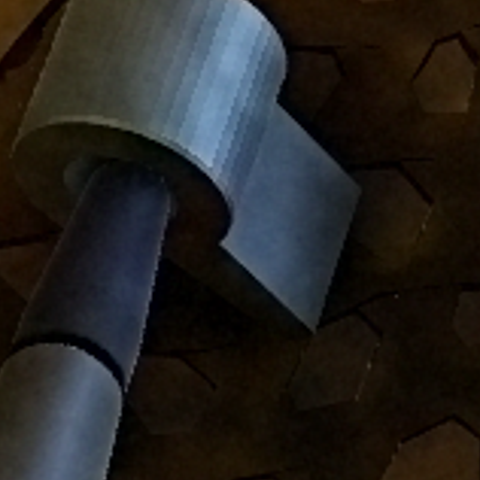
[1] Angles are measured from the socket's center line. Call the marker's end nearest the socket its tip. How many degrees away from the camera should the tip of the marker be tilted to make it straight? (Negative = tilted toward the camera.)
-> -21°
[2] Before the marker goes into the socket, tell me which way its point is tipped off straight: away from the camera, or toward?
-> Away
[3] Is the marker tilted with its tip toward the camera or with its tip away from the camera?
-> It's tilted 21° with its tip away from the camera.
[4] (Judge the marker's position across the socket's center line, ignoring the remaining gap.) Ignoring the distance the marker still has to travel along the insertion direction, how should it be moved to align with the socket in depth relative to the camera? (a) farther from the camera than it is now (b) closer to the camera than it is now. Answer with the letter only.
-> a
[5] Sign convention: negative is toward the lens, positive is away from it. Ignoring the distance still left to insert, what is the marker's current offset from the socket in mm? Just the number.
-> -2.4
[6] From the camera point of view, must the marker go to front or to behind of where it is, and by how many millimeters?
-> To behind, 2.4 mm
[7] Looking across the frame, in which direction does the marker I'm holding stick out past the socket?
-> To the right.
